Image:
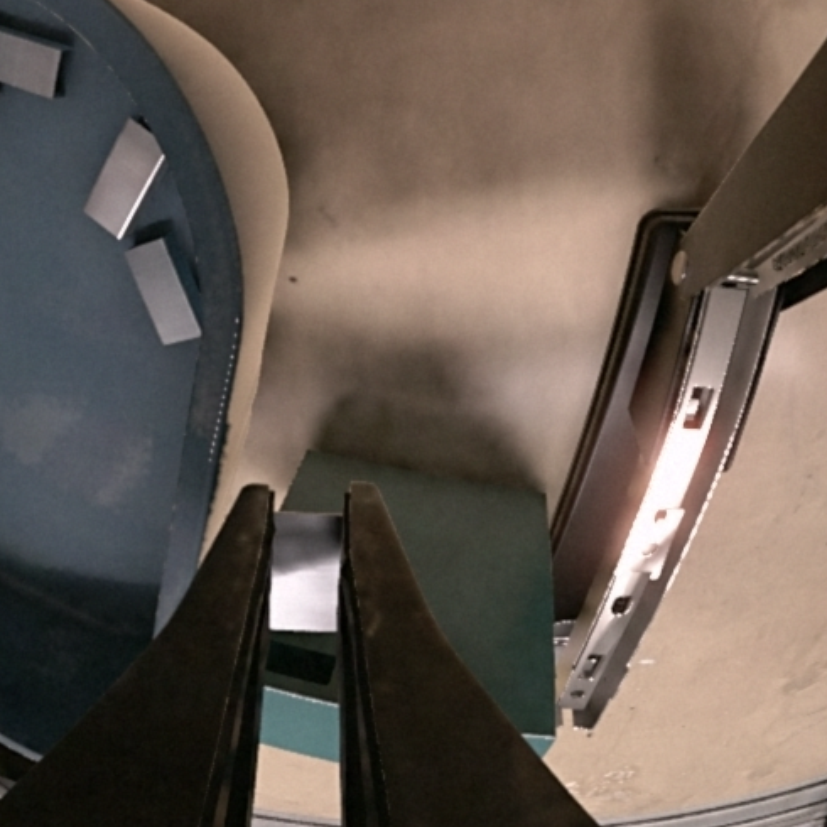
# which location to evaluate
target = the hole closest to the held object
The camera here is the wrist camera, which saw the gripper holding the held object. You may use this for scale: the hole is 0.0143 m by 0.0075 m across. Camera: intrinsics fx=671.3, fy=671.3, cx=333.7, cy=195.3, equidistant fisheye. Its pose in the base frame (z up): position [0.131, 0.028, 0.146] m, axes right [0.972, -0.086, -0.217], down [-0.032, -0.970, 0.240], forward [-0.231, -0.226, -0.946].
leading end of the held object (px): [305, 618]
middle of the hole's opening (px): [295, 662]
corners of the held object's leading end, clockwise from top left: [269, 604], [342, 607], [343, 631], [267, 628]
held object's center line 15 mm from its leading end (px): [308, 557]
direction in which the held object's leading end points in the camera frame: [-0.05, 0.98, 0.18]
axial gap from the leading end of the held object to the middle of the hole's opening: 14.4 mm
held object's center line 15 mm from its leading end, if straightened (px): [313, 562]
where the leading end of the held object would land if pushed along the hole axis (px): [299, 662]

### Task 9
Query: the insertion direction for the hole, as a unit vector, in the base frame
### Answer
[-0.20, -0.98, 0.00]

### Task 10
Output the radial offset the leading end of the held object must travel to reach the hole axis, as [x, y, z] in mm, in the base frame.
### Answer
[-0.6, 0.1, 0.2]

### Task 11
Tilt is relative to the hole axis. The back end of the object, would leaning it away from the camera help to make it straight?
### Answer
No

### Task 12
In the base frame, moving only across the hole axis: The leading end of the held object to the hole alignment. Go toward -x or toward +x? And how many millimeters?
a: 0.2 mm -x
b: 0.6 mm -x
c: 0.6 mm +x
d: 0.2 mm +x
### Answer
b

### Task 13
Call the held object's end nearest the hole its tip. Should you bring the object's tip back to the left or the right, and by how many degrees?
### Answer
The left, 4°

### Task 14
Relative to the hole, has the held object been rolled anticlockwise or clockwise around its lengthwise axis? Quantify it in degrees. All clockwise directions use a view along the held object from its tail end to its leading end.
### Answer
anticlockwise, 13 degrees

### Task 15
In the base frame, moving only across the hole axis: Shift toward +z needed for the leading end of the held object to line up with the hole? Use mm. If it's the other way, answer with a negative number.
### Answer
0.2

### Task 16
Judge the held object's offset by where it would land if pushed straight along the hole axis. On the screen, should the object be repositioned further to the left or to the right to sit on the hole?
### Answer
It should be repositioned further to the left.

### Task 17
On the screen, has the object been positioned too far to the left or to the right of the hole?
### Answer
It has been positioned too far to the right.
